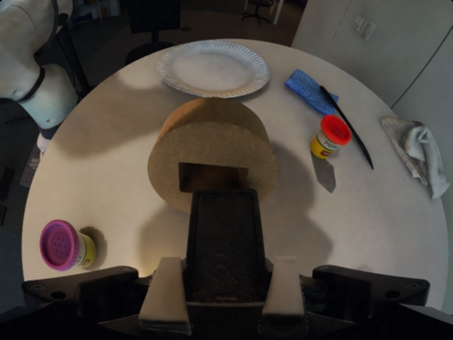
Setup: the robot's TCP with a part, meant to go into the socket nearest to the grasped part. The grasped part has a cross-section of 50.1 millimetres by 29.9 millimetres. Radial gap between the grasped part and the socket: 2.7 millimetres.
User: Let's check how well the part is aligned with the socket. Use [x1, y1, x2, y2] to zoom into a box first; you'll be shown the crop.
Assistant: [90, 90, 340, 340]
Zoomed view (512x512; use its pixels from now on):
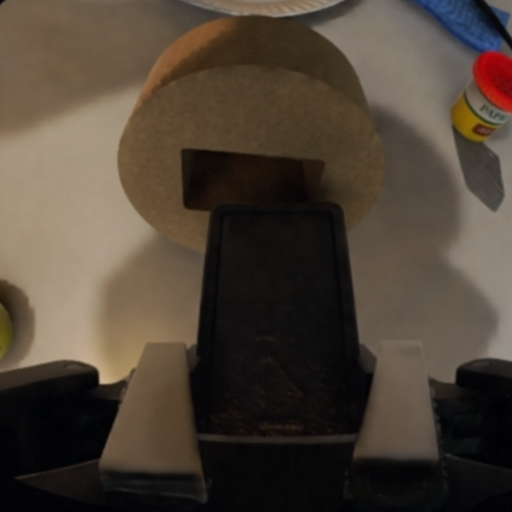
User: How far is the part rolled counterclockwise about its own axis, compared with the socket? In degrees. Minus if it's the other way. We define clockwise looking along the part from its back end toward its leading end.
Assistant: 7.8
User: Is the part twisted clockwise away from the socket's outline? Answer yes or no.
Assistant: No
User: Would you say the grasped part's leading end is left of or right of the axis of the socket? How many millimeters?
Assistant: right, 11 mm
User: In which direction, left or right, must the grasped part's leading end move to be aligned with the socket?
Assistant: left
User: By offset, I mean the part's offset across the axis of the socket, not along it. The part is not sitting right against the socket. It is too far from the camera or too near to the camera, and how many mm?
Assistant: Too far from the camera, by 10 mm.
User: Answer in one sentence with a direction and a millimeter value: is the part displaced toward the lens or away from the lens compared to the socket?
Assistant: It is displaced 10 mm away from the lens.
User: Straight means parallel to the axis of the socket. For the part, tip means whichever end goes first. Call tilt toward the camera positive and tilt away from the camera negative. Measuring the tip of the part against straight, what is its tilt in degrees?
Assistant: +5.0°
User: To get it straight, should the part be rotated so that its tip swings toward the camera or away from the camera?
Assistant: Away from the camera
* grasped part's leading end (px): (276, 222)
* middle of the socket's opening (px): (250, 186)
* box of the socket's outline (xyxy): [180, 147, 326, 219]
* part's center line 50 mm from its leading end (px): (277, 342)
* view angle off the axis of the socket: 45.8 degrees
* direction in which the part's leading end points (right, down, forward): [-0.01, -0.74, 0.67]
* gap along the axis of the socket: 11 mm
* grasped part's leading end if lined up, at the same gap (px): (249, 206)
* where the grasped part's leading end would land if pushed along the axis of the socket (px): (276, 202)
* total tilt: 5.1 degrees
